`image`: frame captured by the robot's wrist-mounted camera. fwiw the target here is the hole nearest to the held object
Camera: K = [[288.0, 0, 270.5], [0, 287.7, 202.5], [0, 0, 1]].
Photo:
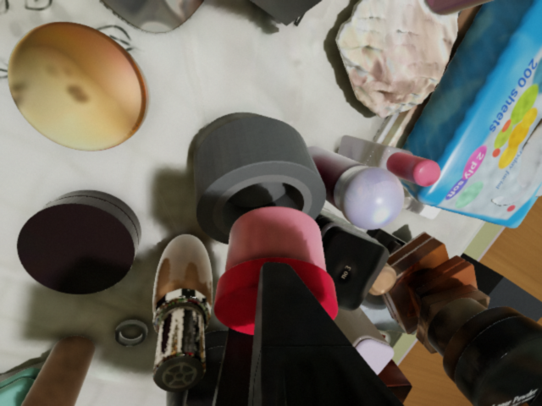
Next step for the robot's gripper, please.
Swing the held object's rear end 11° right and 6° away from the camera, pivoting on its leading end. Shift the held object 3.0 mm left and 11.2 mm away from the camera. Then guide it straight in.
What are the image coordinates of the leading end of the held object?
[275, 236]
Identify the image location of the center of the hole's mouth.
[263, 211]
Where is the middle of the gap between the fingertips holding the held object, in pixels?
[256, 299]
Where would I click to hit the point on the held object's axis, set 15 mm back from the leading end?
[275, 259]
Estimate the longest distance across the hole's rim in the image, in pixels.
84 px
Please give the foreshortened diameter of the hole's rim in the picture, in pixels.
52 px
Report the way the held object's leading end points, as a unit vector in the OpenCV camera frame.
[0.01, -0.72, 0.70]
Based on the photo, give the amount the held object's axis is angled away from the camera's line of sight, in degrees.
52°
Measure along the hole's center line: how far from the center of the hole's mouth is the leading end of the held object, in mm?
27.1 mm
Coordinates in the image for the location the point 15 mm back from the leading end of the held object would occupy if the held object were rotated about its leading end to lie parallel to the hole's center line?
[281, 260]
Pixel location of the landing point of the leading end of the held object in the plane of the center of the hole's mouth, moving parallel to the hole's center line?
[265, 199]
